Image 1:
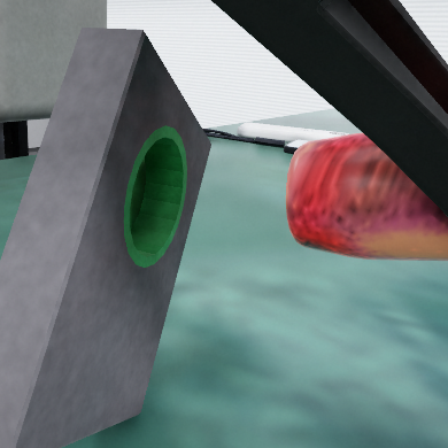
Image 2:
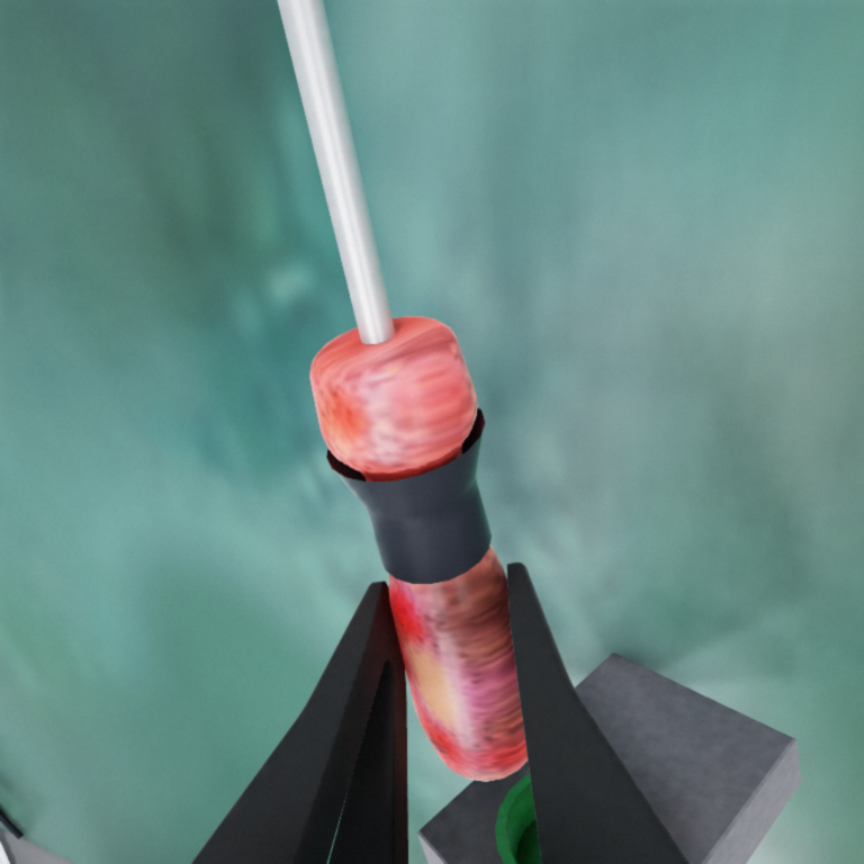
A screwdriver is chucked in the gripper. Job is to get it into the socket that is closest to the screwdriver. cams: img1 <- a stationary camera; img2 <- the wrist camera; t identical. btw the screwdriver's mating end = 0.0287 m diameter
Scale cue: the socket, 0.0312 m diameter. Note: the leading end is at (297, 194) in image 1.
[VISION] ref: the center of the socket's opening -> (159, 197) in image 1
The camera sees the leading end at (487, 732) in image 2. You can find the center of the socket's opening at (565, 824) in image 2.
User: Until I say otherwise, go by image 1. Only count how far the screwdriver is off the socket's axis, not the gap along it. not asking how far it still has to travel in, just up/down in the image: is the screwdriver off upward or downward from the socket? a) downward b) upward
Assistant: b
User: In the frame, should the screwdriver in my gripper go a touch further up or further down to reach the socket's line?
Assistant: down
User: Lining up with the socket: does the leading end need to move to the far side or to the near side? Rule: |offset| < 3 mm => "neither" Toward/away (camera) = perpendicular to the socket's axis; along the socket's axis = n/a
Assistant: near side
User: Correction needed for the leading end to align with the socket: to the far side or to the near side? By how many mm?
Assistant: near side, 10.5 mm
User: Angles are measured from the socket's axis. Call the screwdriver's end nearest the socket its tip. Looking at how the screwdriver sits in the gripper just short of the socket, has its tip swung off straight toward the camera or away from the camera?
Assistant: Its tip has swung 10° away from the camera.
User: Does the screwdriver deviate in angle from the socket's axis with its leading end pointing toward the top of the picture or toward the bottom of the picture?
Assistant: down
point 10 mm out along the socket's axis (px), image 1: (195, 204)
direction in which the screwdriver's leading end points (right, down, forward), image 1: [-0.86, -0.03, 0.52]
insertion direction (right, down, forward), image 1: [-0.91, -0.17, 0.37]
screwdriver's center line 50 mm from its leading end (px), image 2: (447, 586)
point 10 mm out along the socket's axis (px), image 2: (557, 795)
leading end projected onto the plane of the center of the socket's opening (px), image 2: (517, 829)
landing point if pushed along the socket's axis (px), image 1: (178, 175)
